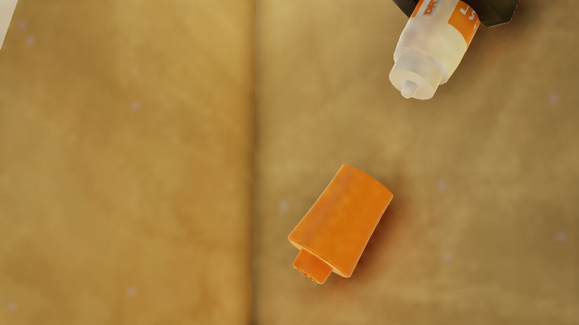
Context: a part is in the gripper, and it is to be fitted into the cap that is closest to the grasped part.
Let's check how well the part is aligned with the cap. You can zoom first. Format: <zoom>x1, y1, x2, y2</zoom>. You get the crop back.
<zoom>260, 0, 560, 300</zoom>
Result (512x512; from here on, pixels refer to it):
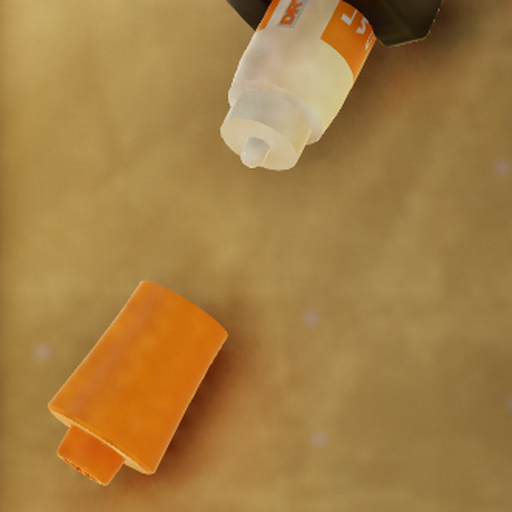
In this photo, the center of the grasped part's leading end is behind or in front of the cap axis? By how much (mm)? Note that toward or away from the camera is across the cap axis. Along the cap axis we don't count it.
4.2 mm in front
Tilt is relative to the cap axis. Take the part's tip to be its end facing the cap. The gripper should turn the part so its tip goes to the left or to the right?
So the tip goes to the left.
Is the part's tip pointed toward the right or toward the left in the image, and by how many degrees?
Toward the right, 5°
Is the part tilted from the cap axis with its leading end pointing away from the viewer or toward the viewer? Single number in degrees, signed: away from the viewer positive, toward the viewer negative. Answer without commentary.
-12
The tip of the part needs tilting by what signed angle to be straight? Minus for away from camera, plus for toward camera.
-12°
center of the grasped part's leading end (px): (247, 164)
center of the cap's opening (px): (184, 309)
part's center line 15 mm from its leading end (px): (288, 88)
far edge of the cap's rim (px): (179, 315)
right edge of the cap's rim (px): (223, 334)
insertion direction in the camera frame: [-0.55, 0.82, -0.15]
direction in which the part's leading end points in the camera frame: [-0.46, 0.81, -0.36]
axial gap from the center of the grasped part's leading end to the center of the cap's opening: 23.1 mm
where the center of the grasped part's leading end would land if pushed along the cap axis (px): (165, 291)
